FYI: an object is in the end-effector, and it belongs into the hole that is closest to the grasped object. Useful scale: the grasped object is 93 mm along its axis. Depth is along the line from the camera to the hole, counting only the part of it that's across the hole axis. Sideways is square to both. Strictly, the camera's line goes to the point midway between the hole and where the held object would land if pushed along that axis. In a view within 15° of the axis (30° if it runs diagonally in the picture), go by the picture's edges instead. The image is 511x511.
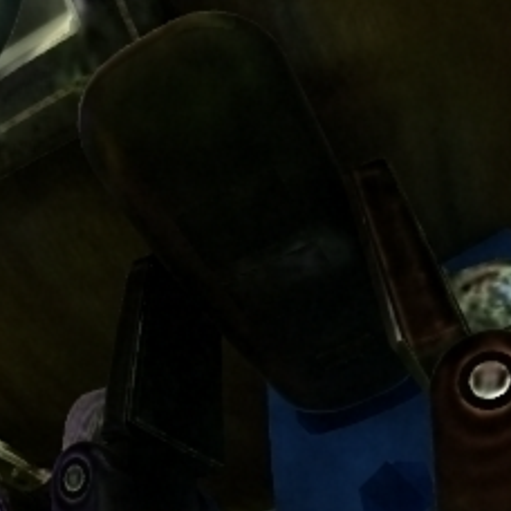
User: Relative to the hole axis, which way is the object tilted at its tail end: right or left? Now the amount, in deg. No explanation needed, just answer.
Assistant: Right, 1 deg
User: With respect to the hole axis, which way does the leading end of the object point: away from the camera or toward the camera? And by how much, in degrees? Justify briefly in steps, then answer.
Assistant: If it were straight, the object would be seen about 42° from end-on
It's seen about 36° from end-on
Its tail end leans 42 - 36 = 6° toward the camera, so its leading end points away from the camera
Answer: Away, 6 deg
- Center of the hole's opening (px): (366,389)
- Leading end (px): (365,387)
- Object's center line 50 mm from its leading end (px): (270,252)
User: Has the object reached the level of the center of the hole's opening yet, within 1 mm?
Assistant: Yes
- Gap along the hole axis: 0.9 mm
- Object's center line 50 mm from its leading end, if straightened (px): (259,242)
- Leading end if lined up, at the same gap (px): (365,387)
